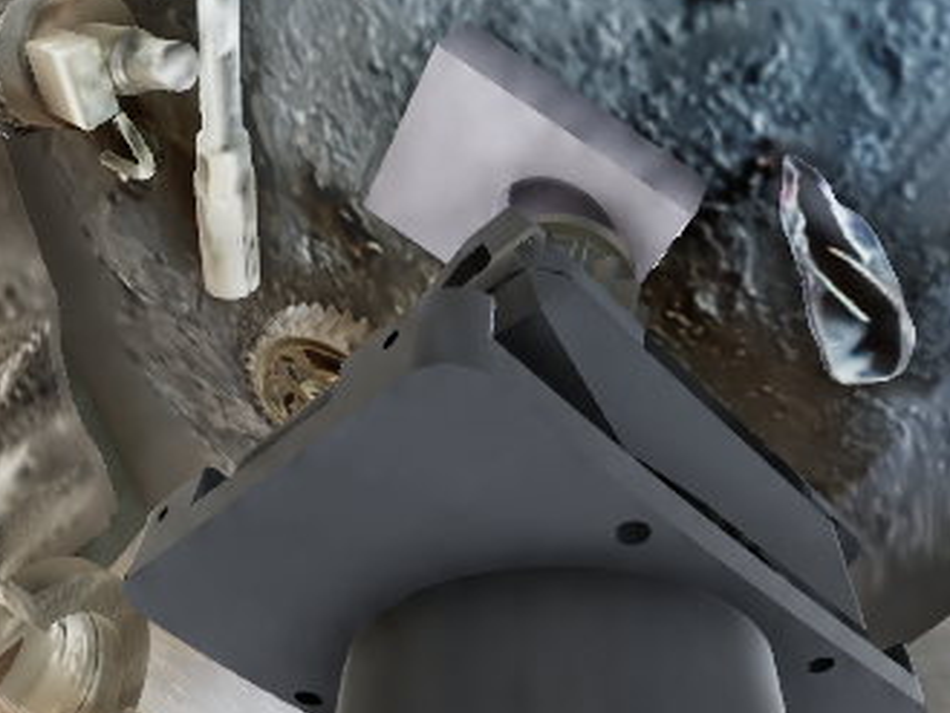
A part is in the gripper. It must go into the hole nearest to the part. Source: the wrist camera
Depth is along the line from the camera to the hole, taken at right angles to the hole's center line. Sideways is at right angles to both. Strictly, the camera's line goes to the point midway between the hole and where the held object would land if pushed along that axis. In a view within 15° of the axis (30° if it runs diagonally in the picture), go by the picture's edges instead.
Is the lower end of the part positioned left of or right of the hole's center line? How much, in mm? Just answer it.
right, 7 mm
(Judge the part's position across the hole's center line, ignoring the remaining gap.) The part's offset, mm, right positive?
7 mm
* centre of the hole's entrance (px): [552, 236]
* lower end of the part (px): [568, 265]
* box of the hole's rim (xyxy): [490, 176, 617, 292]
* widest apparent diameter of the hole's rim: 136 px
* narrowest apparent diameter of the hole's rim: 106 px
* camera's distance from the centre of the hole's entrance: 20.8 cm
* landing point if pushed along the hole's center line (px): [580, 246]
